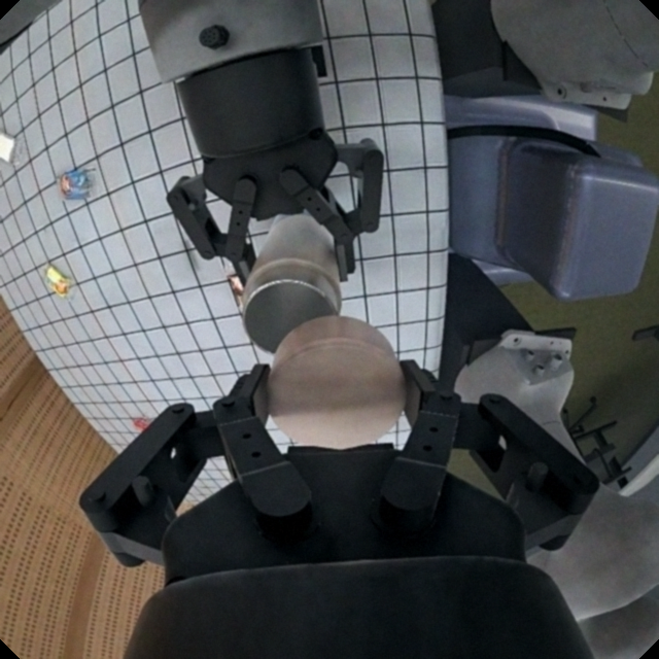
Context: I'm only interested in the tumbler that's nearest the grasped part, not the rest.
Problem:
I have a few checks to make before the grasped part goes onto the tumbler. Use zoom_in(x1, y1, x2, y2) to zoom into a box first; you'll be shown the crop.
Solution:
zoom_in(130, 200, 450, 520)
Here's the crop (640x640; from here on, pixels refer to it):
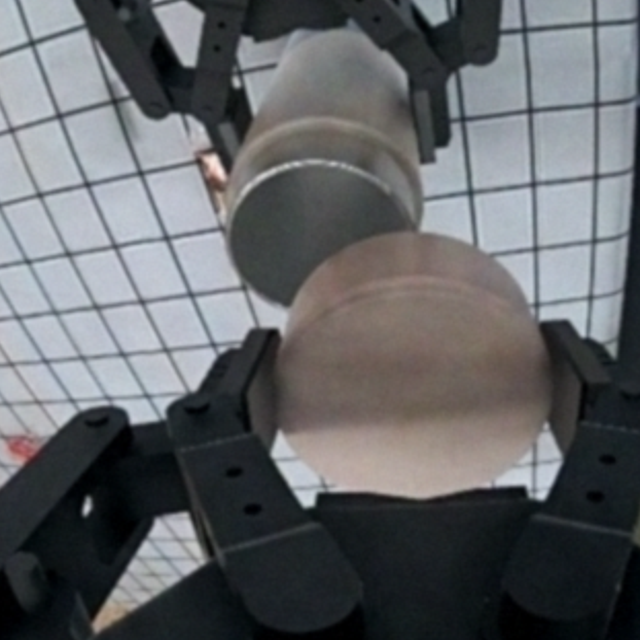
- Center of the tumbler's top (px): (318, 246)
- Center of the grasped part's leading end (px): (410, 346)
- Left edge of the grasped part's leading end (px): (286, 340)
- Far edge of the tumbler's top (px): (320, 319)
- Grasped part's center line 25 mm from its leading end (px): (413, 407)
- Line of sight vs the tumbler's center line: 36 degrees
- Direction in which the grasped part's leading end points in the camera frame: [-0.01, -0.42, 0.91]
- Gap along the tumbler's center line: 33 mm
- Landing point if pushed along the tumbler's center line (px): (405, 268)
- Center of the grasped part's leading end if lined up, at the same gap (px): (309, 323)
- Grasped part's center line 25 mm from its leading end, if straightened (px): (414, 422)
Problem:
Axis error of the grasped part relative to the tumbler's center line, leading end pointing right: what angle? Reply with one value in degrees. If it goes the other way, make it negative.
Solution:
1
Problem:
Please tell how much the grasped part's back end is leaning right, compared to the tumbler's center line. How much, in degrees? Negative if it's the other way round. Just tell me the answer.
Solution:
-1
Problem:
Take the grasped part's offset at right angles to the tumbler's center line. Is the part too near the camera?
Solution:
No
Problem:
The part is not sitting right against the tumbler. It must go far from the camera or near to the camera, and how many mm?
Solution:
Near to the camera, by 7 mm.
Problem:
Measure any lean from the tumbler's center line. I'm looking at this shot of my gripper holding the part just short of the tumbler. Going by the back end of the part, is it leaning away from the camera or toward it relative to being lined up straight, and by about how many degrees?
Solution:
Toward the camera, 11°
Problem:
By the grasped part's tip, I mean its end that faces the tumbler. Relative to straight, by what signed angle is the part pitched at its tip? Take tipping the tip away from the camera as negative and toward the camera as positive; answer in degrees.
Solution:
-11°
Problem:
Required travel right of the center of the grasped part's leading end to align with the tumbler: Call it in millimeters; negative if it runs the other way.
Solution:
-26
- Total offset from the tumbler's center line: 26 mm
